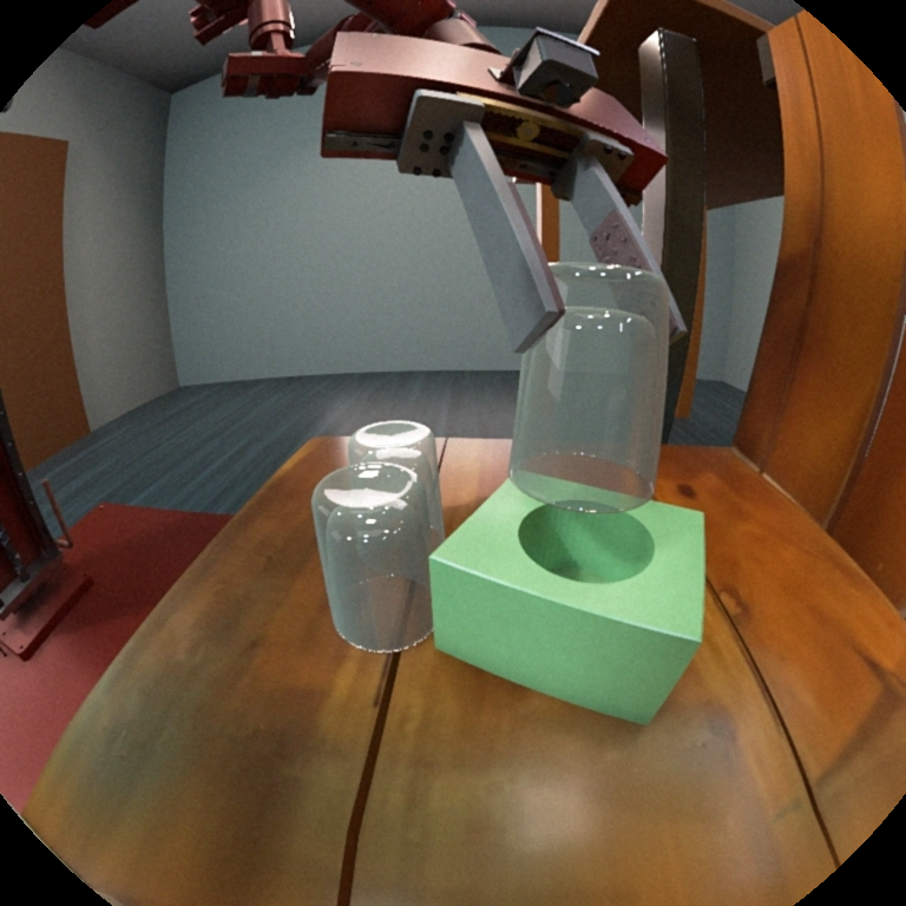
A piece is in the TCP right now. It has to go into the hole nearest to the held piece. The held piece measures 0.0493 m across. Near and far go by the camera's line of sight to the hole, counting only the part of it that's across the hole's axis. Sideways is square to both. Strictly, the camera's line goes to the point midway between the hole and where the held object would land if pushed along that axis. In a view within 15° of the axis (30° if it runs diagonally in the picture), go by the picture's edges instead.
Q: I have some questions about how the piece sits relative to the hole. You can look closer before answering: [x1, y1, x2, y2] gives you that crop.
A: [340, 210, 800, 670]
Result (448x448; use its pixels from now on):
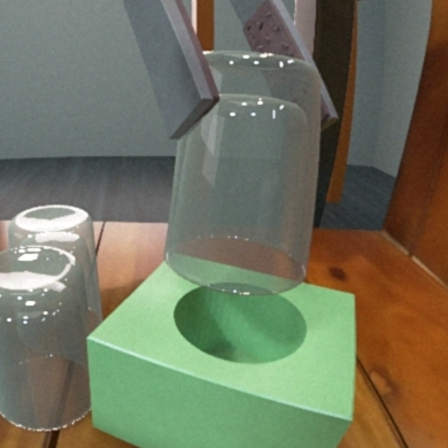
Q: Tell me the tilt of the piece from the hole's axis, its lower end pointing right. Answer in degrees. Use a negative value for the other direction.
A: 0
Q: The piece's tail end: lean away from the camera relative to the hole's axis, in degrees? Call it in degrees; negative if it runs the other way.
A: +4
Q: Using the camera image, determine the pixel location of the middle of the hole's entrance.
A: [241, 317]
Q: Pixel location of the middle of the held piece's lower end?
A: [235, 262]
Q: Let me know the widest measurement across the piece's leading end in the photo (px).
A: 143 px
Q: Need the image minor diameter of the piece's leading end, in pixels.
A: 57 px
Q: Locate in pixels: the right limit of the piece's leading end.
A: [305, 273]
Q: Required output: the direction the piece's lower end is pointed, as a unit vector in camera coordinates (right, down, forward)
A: [-0.02, 0.94, 0.34]
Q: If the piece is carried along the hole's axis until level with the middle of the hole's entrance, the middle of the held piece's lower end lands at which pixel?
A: [226, 317]
